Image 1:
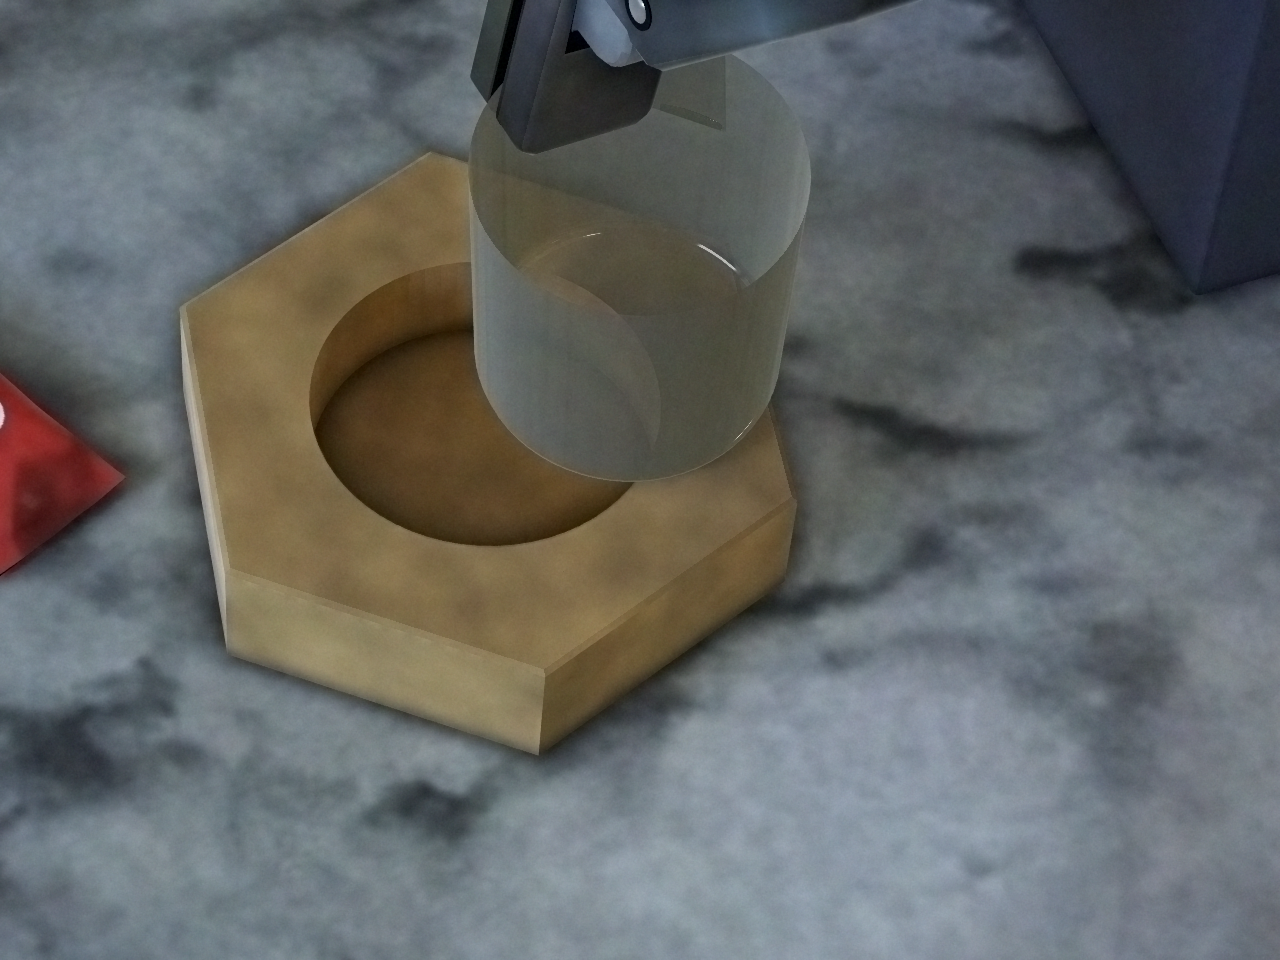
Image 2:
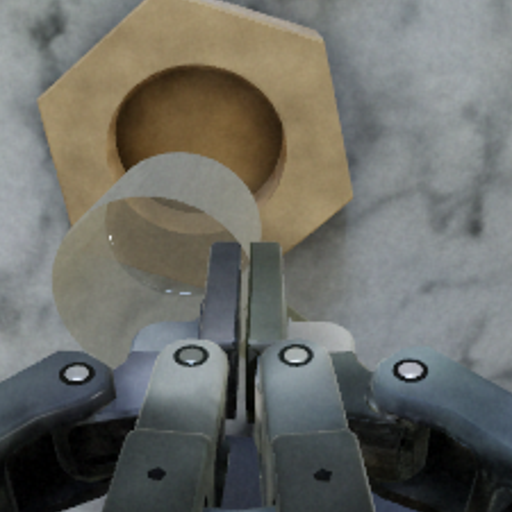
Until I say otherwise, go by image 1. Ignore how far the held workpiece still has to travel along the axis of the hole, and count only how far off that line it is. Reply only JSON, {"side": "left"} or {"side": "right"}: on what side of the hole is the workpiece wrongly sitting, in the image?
{"side": "right"}

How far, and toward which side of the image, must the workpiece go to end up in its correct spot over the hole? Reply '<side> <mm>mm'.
left 19.6mm

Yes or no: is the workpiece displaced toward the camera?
No

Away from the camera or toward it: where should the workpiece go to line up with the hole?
Toward it

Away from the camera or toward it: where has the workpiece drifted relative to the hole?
Away from it

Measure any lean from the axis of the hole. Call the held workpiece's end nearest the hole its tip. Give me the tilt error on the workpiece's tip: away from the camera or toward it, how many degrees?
Away from the camera, 6°

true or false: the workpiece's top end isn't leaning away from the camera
true
